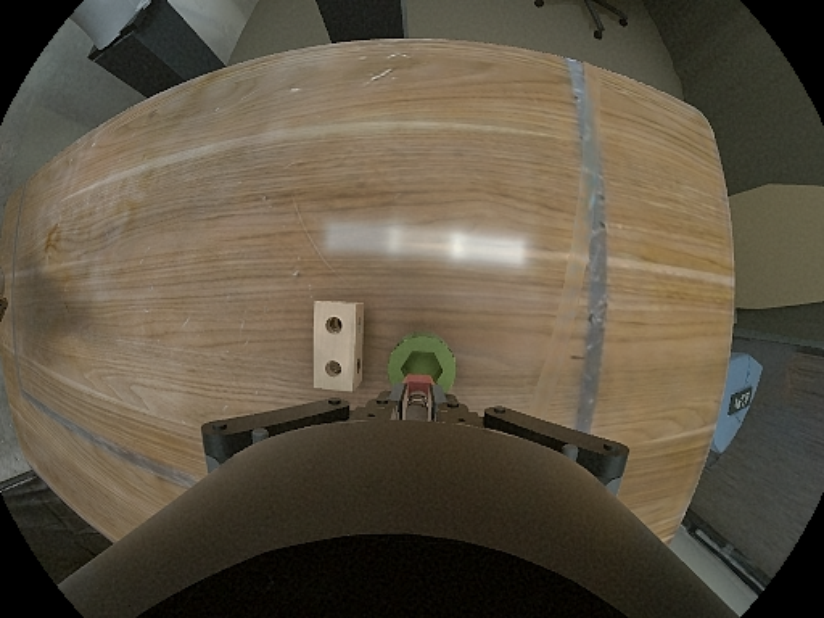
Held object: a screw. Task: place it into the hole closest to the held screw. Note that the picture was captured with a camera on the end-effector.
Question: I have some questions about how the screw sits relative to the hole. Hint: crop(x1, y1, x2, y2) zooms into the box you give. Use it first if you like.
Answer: crop(310, 300, 480, 470)
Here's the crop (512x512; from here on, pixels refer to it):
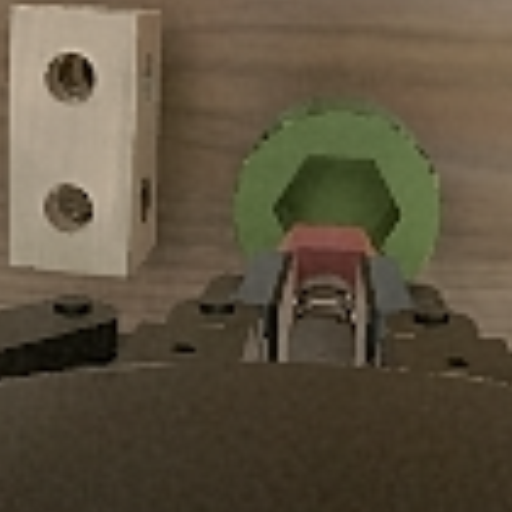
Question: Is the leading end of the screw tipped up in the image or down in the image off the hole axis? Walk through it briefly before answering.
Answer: Leading end at (325, 277)
30 mm back along its center line: (321, 345)
If it were straight, that would be at (323, 330)
The difference has a component of 14.8 px down in the image
At about 5.44 px/mm, that's 14.8 / 5.44 = 2.7 mm
Its back end leans asin(2.7 / 30) = 5° that way, so its leading end points up in the image
Answer: up
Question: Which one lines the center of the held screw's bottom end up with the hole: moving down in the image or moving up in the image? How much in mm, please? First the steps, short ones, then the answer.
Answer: Leading end at (325, 277), hole at (337, 212)
Gap along the axis ≈ 22.8 mm
Pushed straight in, it lands at (326, 247)
Its miss has a component of 34.7 px down in the image
Scale that way ≈ 4.33 px/mm
Offset = 34.7 / 4.33 = 8.0 mm
Answer: up, 8.0 mm
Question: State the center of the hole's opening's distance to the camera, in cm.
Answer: 20.7 cm
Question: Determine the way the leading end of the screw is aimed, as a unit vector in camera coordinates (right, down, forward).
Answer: [0.04, -0.13, 0.99]
